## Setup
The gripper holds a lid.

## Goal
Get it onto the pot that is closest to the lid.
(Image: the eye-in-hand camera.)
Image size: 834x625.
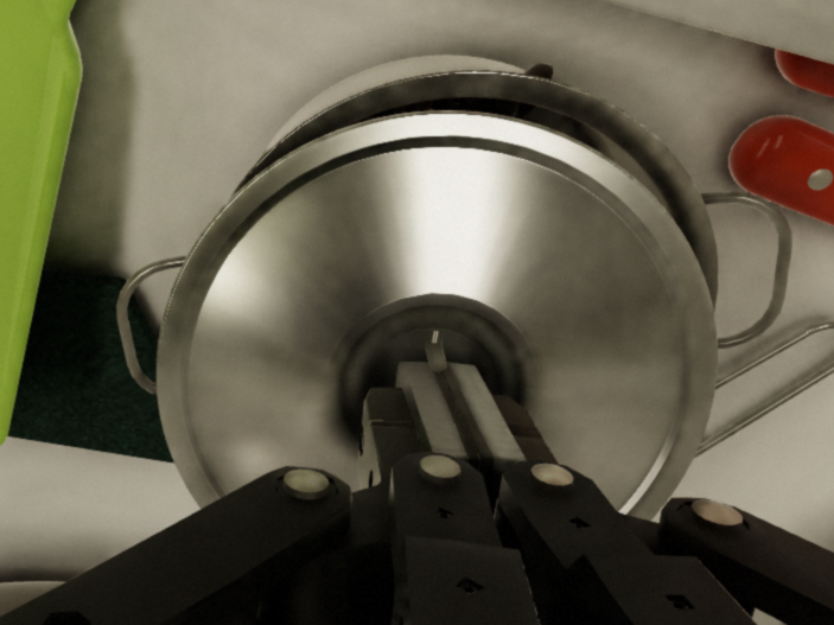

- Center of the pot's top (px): (448, 315)
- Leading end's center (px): (426, 382)
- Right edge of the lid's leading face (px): (711, 318)
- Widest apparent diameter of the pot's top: 526 px
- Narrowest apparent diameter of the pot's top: 433 px
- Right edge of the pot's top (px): (721, 259)
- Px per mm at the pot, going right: 5.2
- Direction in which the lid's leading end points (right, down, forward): [0.08, -0.29, 0.95]
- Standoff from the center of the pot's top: 18 mm
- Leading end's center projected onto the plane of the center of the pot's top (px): (416, 328)
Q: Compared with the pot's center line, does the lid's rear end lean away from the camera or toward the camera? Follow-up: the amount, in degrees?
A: 9.9° toward
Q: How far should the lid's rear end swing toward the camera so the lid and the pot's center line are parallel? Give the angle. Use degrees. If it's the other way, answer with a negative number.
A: -9.9
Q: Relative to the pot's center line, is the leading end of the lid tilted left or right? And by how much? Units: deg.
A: 4.5° left
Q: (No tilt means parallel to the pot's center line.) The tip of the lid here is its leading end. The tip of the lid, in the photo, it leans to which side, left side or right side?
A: left
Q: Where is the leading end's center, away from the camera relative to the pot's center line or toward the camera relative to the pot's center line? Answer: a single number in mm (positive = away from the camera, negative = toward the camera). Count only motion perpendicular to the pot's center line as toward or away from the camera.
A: 2
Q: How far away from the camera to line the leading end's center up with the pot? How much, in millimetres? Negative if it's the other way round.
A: -2
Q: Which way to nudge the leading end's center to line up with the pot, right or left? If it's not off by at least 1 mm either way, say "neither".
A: Right
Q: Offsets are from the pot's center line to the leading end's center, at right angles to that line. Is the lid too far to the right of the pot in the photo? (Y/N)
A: N
